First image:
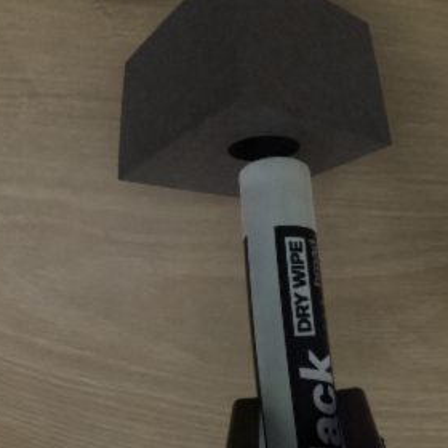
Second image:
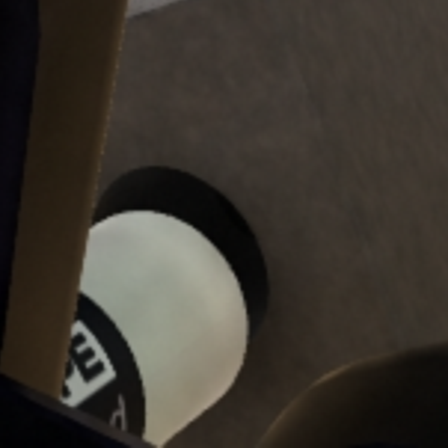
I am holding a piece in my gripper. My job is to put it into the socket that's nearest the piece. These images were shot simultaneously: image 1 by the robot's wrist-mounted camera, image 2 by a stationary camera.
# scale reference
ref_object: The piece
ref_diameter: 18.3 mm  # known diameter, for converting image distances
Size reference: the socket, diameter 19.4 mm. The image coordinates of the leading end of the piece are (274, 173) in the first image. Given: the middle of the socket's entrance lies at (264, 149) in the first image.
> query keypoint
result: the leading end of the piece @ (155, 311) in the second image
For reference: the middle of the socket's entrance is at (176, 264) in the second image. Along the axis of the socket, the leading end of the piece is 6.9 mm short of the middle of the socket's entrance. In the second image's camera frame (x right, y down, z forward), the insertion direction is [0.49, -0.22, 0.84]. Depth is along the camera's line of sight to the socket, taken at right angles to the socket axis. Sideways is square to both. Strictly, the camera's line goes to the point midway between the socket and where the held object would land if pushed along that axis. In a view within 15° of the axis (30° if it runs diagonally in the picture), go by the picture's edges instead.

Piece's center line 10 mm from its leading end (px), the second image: (97, 352)
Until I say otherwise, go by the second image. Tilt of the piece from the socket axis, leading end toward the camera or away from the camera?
Away
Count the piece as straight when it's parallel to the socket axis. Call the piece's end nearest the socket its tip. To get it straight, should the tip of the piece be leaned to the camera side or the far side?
Lean it 10° to the camera side.
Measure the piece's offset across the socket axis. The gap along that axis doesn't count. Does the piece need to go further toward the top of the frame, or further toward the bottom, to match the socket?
Further toward the top
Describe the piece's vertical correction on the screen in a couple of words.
Move it up
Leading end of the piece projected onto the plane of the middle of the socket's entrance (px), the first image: (272, 148)
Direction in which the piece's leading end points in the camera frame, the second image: [0.42, -0.07, 0.90]
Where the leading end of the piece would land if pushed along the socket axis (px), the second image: (196, 276)
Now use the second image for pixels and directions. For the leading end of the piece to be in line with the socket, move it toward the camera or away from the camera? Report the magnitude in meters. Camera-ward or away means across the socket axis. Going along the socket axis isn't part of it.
Away, 0.001 m
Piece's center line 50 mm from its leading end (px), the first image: (293, 372)
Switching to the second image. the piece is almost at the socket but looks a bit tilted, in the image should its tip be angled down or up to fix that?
its tip should be angled up.
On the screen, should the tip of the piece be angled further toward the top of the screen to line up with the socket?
Yes
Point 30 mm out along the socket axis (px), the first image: (273, 263)
